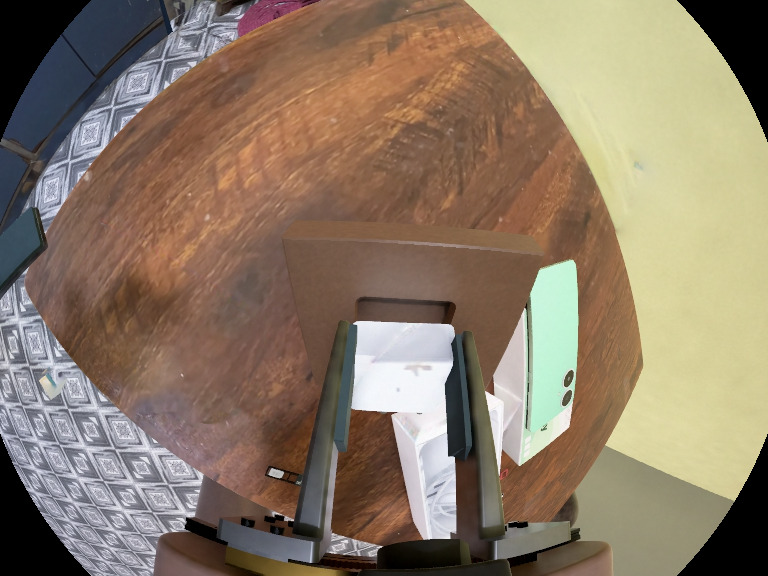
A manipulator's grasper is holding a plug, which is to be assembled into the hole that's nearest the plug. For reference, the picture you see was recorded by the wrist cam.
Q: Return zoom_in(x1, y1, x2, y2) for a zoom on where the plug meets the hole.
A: zoom_in(290, 260, 480, 450)
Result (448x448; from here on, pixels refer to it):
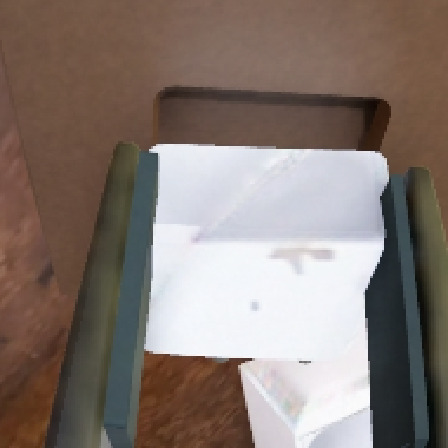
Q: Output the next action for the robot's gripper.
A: It's lined up and straight, so guide it straight in.
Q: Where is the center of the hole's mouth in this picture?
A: (260, 175)
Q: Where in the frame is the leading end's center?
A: (255, 216)
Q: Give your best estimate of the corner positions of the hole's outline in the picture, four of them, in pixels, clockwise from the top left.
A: (140, 83), (393, 98), (355, 245), (152, 234)
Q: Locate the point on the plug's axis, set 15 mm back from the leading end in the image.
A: (253, 278)
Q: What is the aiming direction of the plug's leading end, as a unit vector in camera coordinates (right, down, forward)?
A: [0.06, -0.61, 0.79]
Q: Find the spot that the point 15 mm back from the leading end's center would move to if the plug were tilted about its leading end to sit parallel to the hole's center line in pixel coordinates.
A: (253, 277)
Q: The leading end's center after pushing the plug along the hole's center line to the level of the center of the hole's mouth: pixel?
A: (257, 176)
